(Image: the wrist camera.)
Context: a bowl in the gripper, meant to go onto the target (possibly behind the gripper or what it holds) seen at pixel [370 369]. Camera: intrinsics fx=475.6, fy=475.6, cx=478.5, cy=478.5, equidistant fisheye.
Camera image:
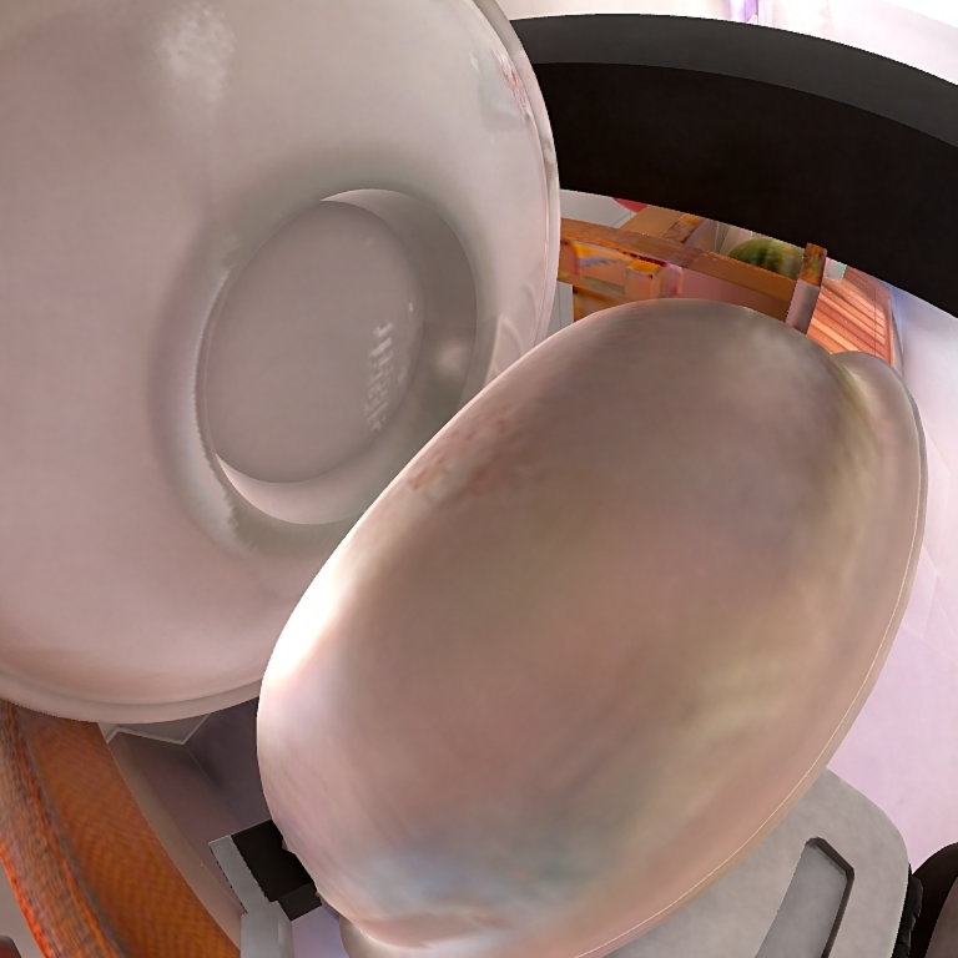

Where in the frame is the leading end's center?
(448, 514)

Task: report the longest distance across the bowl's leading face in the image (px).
500 px

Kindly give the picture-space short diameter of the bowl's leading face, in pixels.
91 px

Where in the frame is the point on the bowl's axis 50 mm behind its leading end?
(563, 616)

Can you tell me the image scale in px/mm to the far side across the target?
2.1

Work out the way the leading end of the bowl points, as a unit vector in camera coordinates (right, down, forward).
[-0.74, -0.65, 0.14]

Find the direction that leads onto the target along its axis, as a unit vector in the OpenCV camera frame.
[-0.78, -0.41, 0.47]

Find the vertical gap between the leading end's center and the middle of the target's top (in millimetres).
38.8 mm

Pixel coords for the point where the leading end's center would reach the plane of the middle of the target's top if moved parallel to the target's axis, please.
(369, 466)

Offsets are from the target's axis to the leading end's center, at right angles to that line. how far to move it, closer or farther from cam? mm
closer, 22.9 mm

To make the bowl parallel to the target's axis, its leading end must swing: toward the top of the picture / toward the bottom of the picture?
down

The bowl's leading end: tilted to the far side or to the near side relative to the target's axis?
near side

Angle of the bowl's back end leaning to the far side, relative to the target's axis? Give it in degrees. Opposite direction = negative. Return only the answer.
+19

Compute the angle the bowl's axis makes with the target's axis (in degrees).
23 deg
